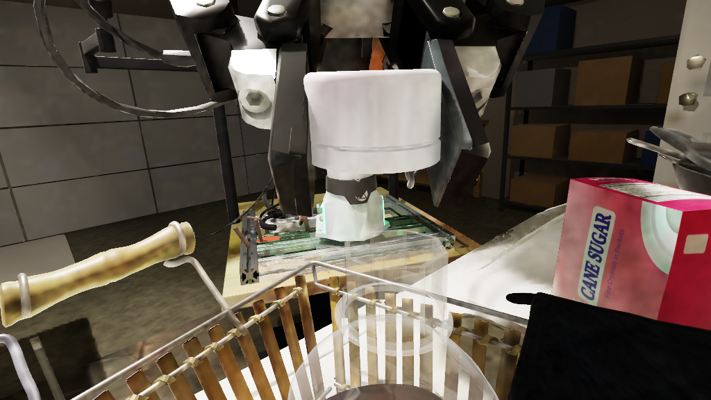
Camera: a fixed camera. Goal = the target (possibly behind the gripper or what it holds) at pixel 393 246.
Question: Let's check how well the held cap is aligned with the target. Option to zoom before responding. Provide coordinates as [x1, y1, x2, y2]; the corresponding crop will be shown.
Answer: [230, 0, 560, 330]
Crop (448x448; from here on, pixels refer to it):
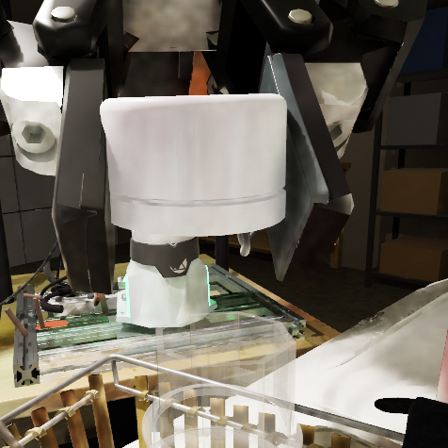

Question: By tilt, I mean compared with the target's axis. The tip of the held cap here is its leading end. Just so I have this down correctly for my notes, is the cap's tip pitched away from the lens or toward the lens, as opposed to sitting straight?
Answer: Away

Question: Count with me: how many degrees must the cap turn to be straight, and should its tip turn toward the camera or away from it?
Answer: 4 degrees, toward the camera.

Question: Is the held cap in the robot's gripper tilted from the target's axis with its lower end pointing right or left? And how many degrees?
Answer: 1° left

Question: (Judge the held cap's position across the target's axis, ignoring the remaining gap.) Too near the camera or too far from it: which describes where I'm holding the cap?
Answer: Too far from it.

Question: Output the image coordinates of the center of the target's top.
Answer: x=221, y=335

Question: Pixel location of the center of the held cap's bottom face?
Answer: x=193, y=213

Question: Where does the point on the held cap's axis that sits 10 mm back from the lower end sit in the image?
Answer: x=192, y=155

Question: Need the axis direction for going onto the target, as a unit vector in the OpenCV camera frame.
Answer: [0.04, 0.96, 0.26]

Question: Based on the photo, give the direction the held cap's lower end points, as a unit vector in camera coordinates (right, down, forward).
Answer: [0.03, 0.94, 0.34]

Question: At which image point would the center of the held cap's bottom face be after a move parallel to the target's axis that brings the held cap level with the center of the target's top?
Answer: x=197, y=333

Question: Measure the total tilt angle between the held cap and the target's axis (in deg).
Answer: 4
